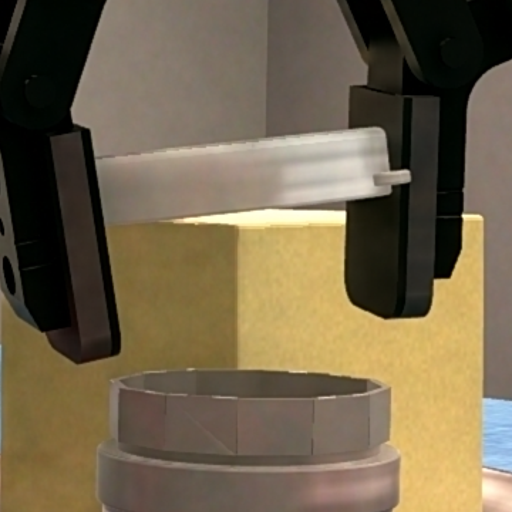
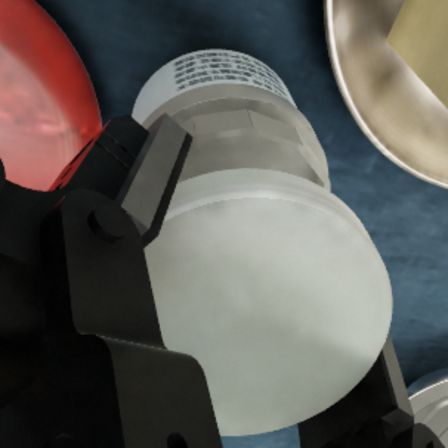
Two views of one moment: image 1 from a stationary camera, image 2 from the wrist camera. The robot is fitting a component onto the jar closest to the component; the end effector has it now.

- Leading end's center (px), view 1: (232, 210)
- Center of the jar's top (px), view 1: (249, 382)
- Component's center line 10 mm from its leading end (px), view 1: (226, 149)
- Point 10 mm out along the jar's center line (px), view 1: (250, 322)
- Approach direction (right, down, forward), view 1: [-0.02, 1.00, 0.04]
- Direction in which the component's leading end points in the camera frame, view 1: [0.11, 0.99, 0.03]
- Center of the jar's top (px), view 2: (234, 217)
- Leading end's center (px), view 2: (241, 294)
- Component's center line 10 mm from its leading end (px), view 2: (247, 328)
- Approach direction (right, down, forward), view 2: [-0.18, -0.57, 0.80]
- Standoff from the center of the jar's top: 28 mm
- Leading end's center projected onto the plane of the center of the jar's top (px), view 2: (224, 209)
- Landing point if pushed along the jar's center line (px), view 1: (229, 383)

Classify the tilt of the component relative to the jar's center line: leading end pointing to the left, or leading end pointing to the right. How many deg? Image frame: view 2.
Right, 1°

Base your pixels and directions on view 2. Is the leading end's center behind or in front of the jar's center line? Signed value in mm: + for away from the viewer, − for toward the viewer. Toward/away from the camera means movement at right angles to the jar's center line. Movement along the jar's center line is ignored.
-3

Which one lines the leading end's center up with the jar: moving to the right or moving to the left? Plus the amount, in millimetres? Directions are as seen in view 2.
Right, 2 mm

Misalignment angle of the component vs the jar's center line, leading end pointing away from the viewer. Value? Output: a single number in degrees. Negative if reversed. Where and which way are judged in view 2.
7

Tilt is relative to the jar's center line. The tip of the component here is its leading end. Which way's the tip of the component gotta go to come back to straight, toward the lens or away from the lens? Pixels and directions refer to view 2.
Toward

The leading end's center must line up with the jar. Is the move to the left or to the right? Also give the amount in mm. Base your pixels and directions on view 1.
Right, 3 mm

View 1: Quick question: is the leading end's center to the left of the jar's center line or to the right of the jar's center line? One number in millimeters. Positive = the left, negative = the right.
3
